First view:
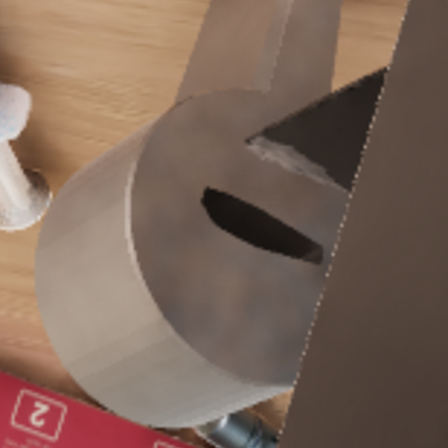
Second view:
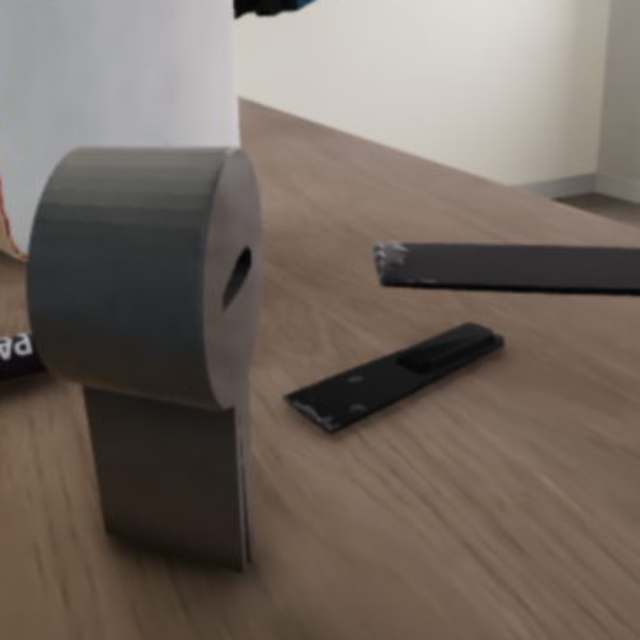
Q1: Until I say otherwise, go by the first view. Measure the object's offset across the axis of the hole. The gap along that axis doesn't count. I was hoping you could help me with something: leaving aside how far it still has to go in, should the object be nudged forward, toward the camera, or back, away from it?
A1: back
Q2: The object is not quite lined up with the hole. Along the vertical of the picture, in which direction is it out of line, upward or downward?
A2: Upward
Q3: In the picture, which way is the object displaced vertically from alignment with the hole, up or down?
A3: Up
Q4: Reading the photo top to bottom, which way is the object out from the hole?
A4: Toward the top
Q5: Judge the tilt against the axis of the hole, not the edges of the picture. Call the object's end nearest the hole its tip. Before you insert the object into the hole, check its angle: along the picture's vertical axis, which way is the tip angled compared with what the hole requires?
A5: Up
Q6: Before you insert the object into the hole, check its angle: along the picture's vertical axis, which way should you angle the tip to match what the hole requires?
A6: Down
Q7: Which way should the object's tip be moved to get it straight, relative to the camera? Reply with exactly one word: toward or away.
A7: toward
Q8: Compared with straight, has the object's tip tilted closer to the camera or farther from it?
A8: Farther from the camera.
